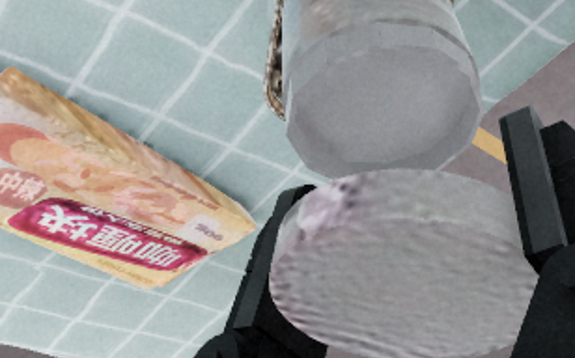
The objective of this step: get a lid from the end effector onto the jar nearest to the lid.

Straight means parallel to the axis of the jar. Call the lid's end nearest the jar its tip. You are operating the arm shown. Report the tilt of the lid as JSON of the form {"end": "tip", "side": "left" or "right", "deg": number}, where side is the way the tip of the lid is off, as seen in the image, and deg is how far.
{"end": "tip", "side": "right", "deg": 12}
